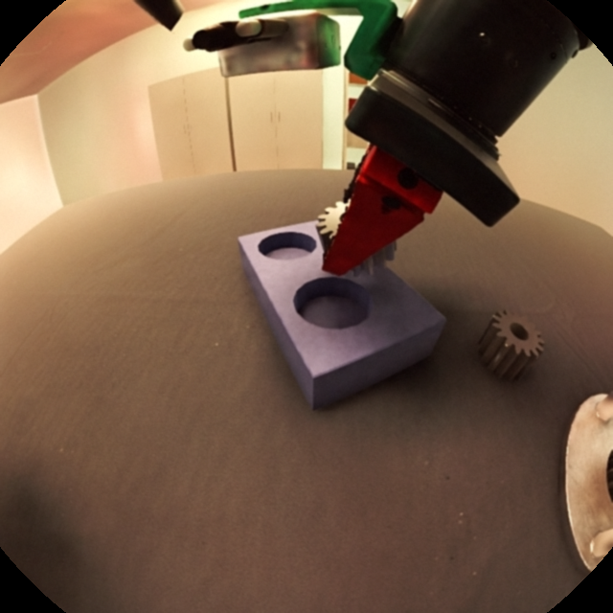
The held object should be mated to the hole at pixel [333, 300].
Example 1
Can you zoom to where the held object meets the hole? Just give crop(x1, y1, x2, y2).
crop(210, 180, 440, 410)
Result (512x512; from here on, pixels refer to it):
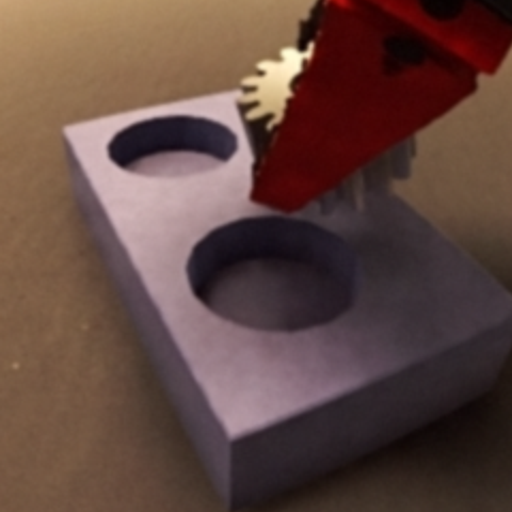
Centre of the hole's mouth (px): (275, 267)
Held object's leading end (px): (337, 160)
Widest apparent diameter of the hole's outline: 178 px
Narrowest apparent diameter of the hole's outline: 115 px
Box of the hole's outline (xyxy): [186, 216, 364, 331]
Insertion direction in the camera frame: [0.01, 0.75, 0.66]
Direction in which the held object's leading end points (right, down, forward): [0.28, 0.62, 0.73]
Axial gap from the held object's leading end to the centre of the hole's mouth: 16.1 mm
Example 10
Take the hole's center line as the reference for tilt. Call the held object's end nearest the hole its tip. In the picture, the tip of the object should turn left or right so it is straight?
left
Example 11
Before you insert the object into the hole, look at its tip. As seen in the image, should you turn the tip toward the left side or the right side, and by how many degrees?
The left side, 14 degrees
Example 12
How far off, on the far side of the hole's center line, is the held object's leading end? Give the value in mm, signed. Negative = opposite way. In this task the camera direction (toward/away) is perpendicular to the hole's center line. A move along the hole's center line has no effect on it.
27.4
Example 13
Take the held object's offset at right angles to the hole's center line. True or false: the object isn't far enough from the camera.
False
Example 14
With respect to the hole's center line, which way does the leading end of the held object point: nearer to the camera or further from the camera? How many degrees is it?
Further, 11°
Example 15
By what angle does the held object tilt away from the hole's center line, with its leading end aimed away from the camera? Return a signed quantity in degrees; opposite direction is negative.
11
